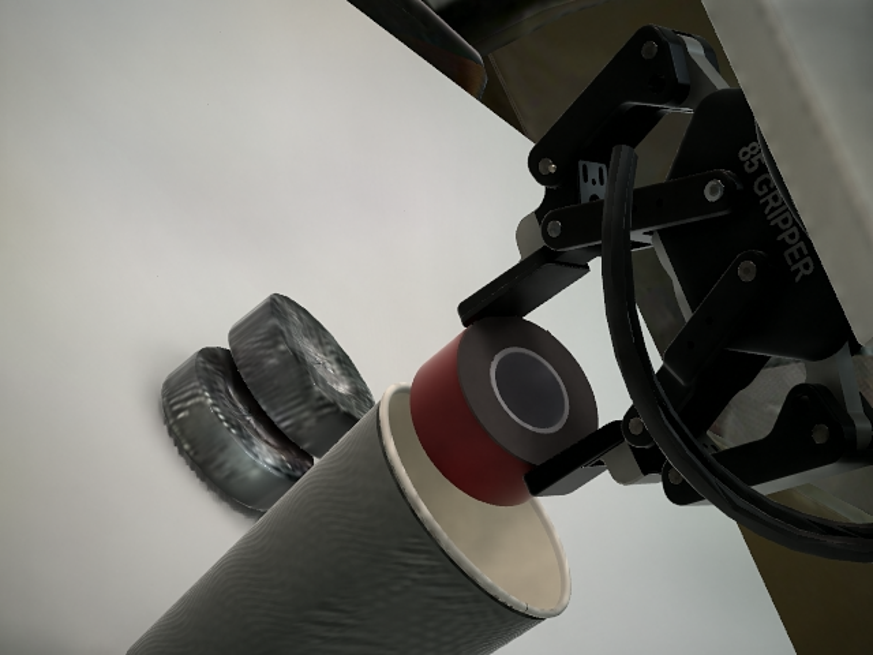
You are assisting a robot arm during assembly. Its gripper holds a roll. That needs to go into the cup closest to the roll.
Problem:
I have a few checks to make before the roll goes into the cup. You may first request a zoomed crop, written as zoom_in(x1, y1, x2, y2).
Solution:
zoom_in(220, 135, 740, 655)
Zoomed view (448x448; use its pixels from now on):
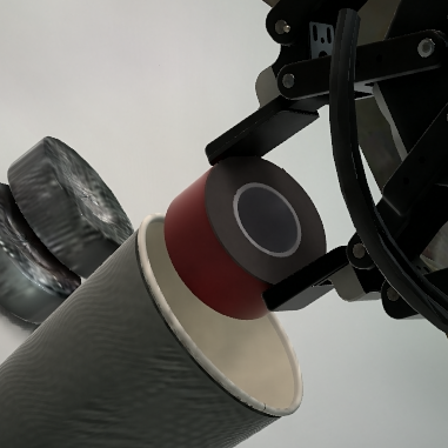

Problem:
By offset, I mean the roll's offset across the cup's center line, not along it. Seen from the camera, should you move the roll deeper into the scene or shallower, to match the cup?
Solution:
Deeper

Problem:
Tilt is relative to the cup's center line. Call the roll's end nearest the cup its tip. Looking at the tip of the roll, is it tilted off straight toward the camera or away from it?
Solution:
Away

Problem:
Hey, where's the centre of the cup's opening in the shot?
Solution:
(222, 312)

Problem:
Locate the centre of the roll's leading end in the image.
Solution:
(224, 252)

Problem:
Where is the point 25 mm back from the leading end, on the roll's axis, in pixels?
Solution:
(266, 219)

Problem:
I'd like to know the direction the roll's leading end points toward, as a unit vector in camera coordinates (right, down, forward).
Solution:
[-0.57, 0.48, 0.66]

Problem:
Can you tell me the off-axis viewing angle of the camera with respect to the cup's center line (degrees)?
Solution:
70°

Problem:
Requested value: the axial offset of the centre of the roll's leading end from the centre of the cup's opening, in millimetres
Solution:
17.7 mm

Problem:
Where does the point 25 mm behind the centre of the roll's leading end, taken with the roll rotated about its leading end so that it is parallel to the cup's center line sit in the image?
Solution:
(277, 210)

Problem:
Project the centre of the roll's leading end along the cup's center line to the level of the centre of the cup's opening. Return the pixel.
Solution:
(188, 282)
